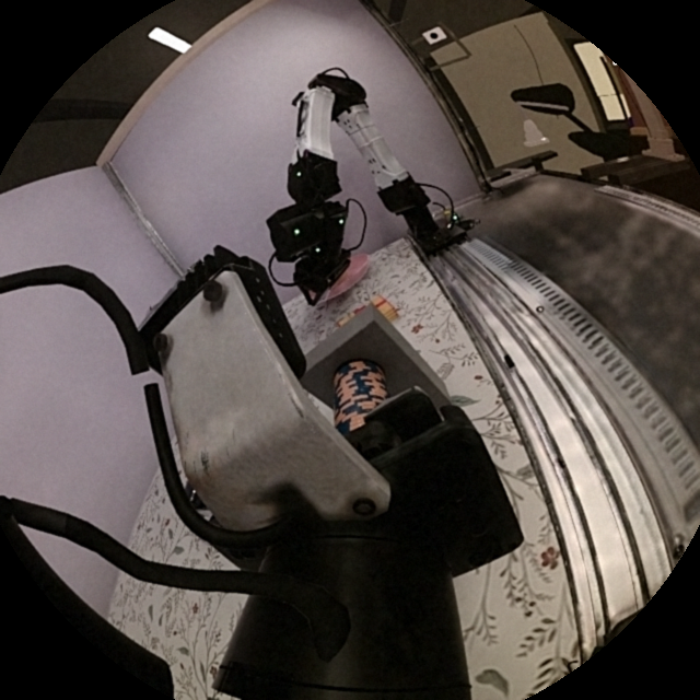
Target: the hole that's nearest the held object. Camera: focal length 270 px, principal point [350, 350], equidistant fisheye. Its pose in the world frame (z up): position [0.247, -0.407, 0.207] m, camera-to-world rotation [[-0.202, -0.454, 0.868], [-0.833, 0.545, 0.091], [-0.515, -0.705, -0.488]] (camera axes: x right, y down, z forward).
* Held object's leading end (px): [359, 384]
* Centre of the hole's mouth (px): [359, 379]
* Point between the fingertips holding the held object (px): [367, 423]
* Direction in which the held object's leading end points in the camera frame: [-0.06, -0.44, 0.90]
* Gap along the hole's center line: 6.0 mm
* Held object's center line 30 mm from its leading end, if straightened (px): [360, 414]
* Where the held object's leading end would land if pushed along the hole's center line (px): [359, 379]
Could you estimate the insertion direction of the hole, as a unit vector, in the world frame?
[0.97, -0.25, 0.00]
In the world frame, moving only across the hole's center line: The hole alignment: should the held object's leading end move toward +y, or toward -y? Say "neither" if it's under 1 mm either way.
neither
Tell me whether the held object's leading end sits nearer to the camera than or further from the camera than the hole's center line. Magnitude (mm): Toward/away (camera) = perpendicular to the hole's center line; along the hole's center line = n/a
Nearer, 0.2 mm
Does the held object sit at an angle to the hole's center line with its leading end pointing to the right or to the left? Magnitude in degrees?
Left, 4°
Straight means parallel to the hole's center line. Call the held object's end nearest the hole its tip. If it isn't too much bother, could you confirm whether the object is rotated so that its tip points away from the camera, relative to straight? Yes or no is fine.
Yes
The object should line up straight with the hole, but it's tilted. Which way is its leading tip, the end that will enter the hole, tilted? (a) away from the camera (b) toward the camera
a
